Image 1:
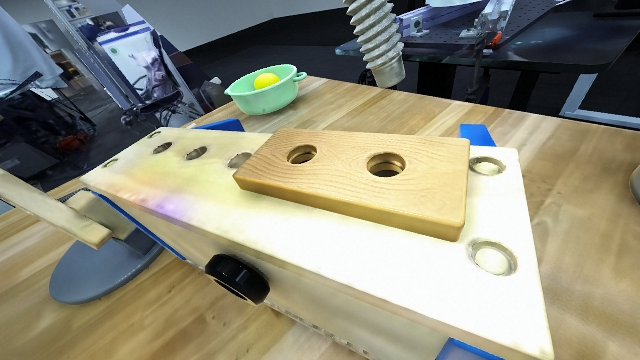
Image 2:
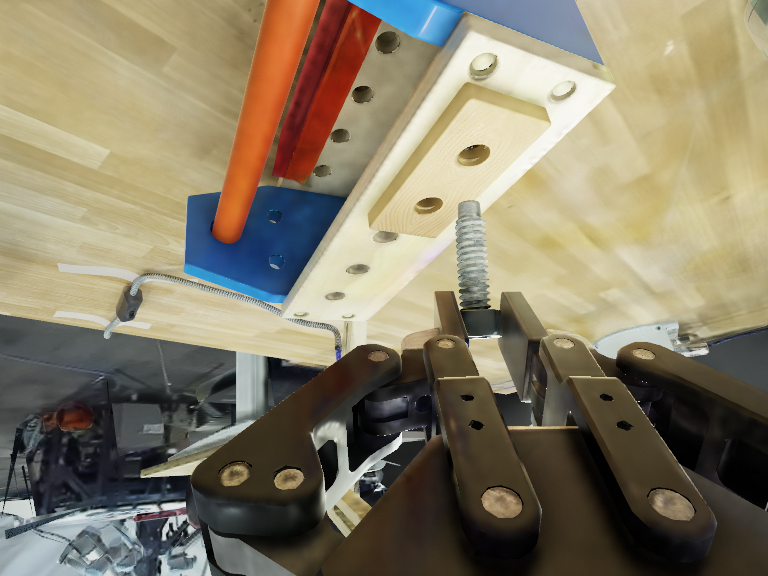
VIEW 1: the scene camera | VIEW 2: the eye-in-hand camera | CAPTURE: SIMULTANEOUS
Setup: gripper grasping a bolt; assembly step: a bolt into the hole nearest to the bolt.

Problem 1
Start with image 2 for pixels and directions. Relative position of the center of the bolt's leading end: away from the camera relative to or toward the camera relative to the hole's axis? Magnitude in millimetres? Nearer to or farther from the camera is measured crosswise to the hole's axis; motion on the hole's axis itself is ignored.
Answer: toward, 6.6 mm
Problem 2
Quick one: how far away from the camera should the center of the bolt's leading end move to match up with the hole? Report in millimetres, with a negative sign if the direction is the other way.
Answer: 6.6
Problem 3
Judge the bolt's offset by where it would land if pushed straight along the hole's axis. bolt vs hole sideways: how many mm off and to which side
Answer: 6.5 mm, left
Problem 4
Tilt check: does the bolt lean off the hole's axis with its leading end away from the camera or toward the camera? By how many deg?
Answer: toward, 12°
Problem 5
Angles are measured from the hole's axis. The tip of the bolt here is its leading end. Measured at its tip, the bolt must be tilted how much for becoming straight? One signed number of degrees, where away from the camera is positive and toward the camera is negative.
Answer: +12°
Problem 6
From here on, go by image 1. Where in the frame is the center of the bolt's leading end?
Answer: [391, 82]
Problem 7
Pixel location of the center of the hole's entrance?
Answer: [385, 163]
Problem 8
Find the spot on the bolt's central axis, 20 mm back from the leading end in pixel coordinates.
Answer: [369, 9]
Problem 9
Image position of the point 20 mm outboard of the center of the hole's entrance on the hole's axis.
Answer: [383, 112]
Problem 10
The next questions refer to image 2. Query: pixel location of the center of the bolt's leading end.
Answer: [468, 203]
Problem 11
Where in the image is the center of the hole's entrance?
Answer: [474, 156]
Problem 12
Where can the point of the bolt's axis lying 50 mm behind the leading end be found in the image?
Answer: [477, 335]
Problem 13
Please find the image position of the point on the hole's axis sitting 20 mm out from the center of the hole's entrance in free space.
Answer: [484, 196]
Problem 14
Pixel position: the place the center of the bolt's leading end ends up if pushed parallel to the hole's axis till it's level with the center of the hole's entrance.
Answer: [455, 151]
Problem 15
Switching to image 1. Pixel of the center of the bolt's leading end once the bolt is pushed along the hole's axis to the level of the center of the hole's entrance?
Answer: [392, 148]
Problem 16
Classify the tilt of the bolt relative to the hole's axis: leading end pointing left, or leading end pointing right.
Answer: right
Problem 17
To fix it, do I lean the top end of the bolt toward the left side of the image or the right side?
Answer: Right side
